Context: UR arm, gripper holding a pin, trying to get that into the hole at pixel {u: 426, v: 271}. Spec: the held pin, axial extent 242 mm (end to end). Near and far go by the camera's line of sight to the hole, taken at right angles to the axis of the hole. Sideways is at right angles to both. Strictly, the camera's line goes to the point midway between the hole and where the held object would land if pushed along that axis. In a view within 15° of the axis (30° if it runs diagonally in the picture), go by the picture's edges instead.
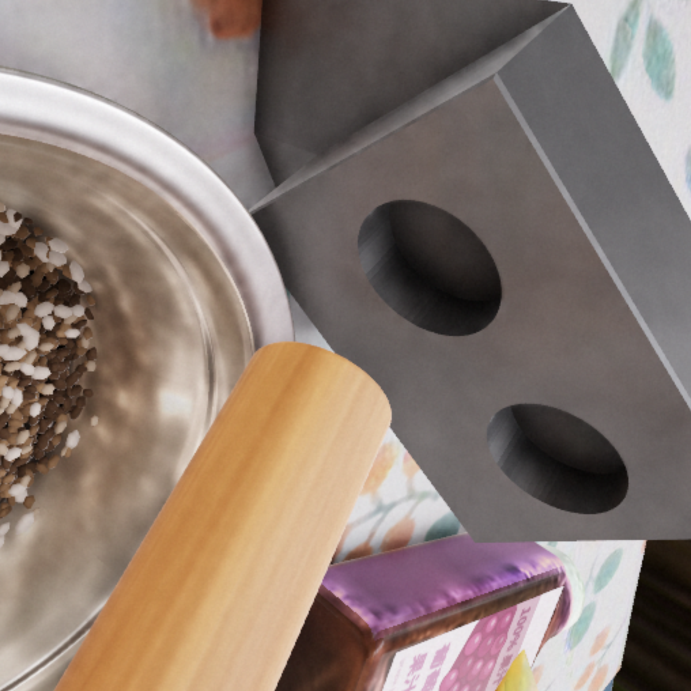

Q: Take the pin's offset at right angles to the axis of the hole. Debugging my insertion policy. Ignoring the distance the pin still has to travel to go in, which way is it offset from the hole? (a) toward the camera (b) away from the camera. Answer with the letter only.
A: b
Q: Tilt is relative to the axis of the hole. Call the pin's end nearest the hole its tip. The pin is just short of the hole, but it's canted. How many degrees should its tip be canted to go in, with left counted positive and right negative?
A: -12.2°
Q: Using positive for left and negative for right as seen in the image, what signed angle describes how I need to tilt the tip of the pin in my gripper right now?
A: -12.2°
